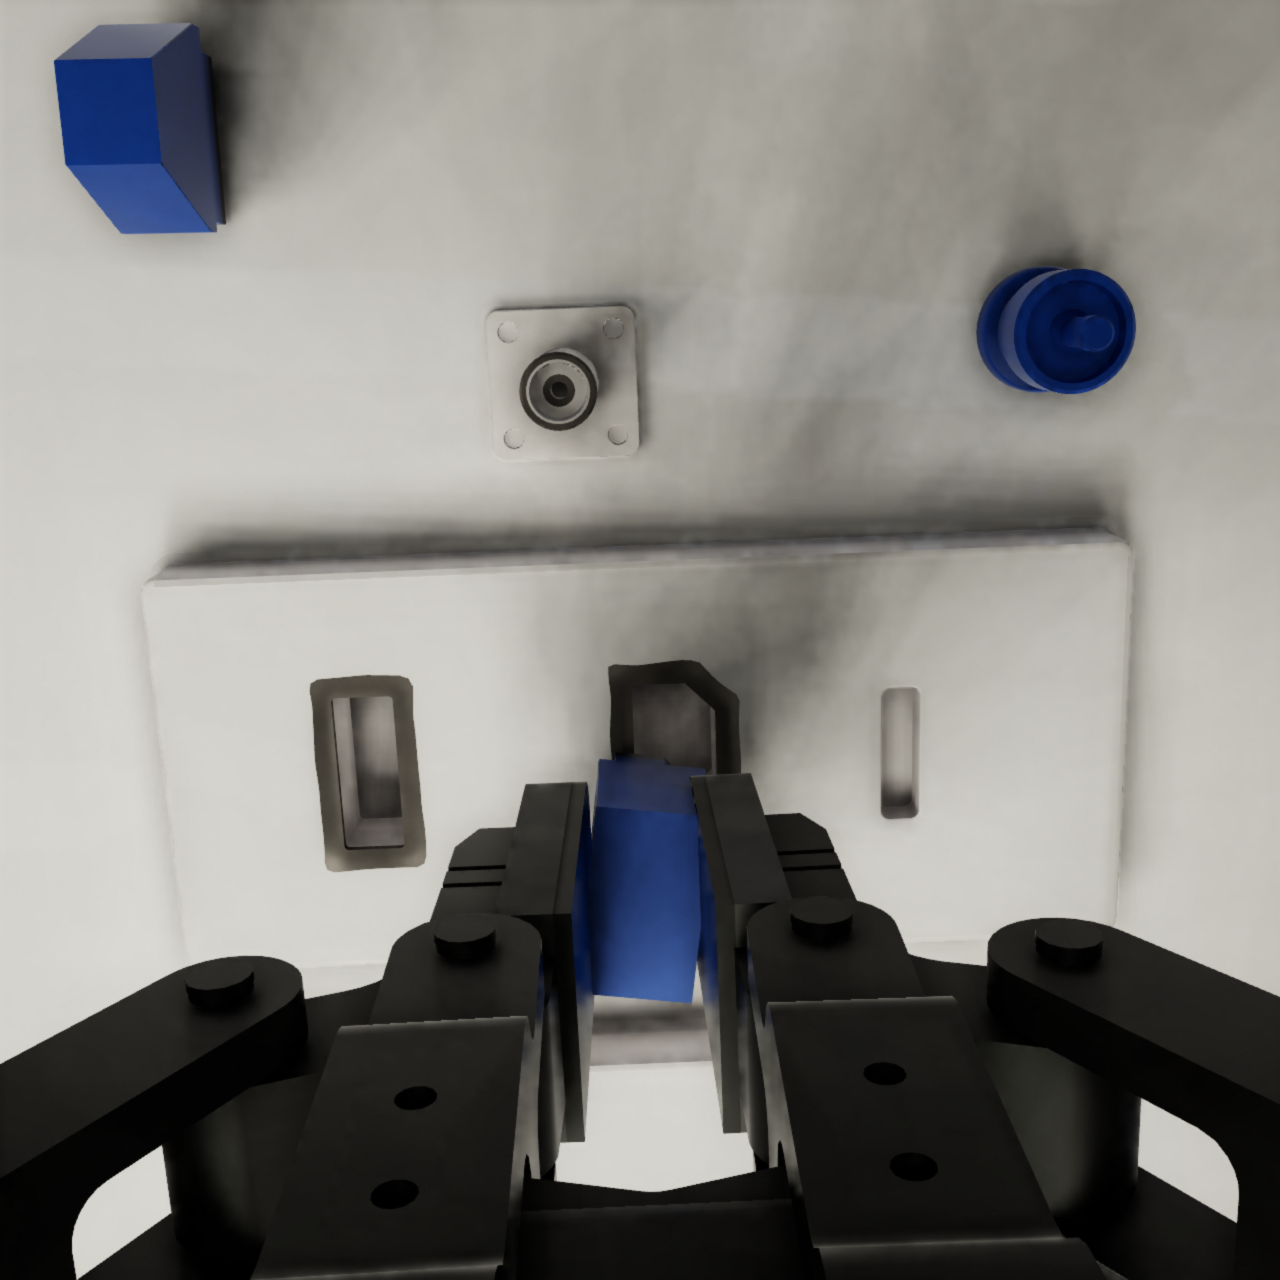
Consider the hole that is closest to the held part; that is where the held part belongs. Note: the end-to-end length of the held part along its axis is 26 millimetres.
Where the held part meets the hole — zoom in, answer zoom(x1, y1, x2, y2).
zoom(440, 580, 860, 1000)
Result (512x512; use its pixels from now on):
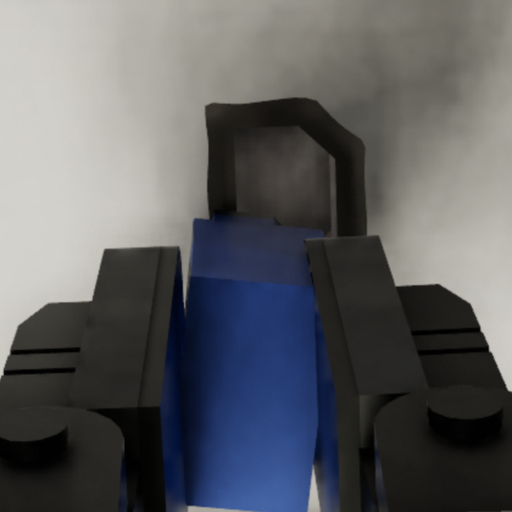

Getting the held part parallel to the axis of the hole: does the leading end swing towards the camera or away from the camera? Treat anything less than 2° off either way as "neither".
neither

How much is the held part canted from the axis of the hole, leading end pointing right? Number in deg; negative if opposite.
0

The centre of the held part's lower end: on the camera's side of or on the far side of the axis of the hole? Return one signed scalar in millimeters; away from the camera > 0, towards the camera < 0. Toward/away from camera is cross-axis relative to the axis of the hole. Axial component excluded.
7.1

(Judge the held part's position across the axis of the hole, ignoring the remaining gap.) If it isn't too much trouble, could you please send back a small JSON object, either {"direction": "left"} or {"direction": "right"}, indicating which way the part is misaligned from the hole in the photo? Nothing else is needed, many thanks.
{"direction": "left"}

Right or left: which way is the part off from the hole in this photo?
It's off to the left.

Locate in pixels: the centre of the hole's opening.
[286, 217]

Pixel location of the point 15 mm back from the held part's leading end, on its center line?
[247, 348]

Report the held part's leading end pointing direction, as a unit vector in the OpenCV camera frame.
[-0.01, -0.22, 0.98]

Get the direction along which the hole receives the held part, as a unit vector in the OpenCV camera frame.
[-0.02, -0.23, 0.97]

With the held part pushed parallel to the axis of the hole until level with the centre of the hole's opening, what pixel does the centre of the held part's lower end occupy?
[245, 289]

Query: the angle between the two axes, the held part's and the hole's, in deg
1
